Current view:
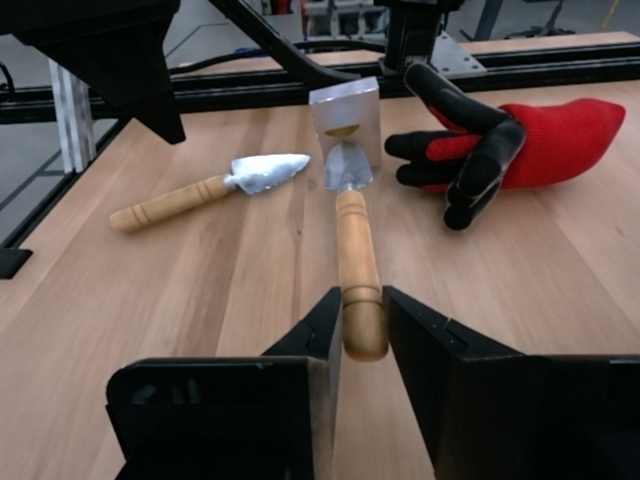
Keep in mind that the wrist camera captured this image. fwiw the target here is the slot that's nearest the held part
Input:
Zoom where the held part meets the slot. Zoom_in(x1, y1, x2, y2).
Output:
zoom_in(280, 120, 390, 230)
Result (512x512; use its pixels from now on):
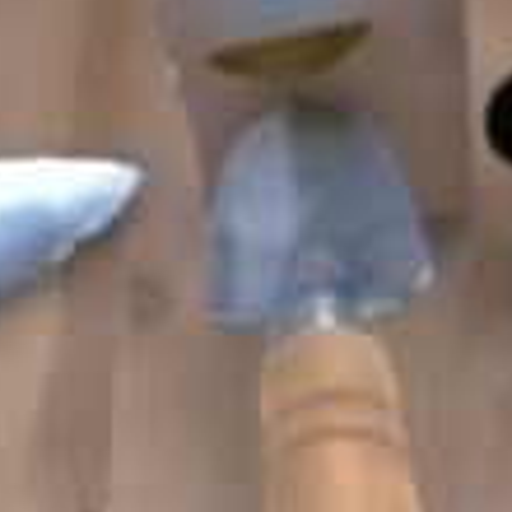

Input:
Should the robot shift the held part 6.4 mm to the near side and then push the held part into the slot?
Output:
Not yet. Swing the held part's tail end 6° to the far side, pivoting on its leading end. Then make that move, and push it straight in.

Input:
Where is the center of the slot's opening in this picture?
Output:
(290,58)

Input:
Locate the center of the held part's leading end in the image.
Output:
(295,95)

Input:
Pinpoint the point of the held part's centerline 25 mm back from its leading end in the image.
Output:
(302,166)

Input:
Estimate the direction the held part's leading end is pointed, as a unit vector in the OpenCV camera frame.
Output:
[0.01, -0.72, 0.69]

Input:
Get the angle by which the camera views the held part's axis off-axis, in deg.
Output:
26

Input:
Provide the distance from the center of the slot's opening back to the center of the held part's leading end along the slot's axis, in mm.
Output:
1.4

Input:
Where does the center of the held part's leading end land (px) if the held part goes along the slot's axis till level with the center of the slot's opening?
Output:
(294,91)

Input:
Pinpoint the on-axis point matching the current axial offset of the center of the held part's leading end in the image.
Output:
(290,62)
